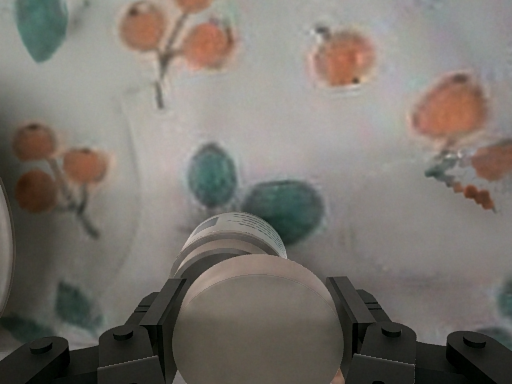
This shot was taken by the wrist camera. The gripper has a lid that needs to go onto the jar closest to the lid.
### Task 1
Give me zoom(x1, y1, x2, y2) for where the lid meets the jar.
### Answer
zoom(120, 84, 420, 384)
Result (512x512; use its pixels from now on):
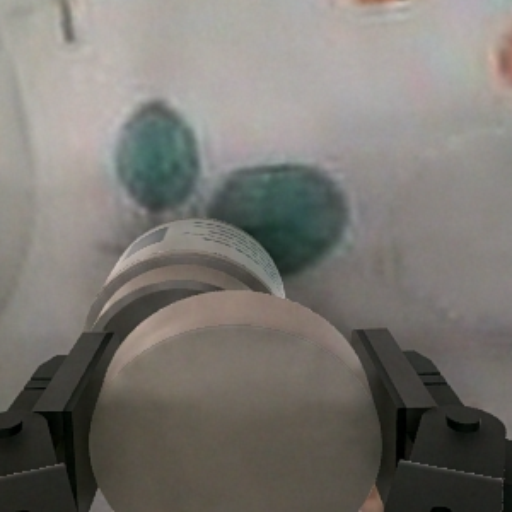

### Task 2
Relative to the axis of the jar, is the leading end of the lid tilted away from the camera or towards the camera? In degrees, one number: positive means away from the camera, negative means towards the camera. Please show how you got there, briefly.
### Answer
If it were straight, the lid would be seen about 28° from end-on
It's seen about 36° from end-on
Its back end leans 36 - 28 = 8° away from the camera, so its leading end points towards the camera
Answer: -8

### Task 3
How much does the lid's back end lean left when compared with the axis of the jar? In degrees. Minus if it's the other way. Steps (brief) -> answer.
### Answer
Leading end at (235, 411)
10 mm back along its center line: (235, 446)
If it were straight, that would be at (234, 439)
The difference has a component of 1.1 px right
At about 5.69 px/mm, that's 1.1 / 5.69 = 0.2 mm
Its back end leans asin(0.2 / 10) = 1° that way, so its leading end points left
Answer: -1

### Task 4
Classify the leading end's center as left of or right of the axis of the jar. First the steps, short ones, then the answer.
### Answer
Leading end at (235, 411), jar at (181, 378)
Gap along the axis ≈ 13.9 mm
Pushed straight on, it lands at (236, 379)
Its miss has a component of 54.2 px right
Scale that way ≈ 4.8 px/mm
Offset = 54.2 / 4.8 = 11.3 mm
Answer: right
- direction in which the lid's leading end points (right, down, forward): [0.01, -0.31, 0.95]
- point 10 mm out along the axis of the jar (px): (177, 401)
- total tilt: 8°
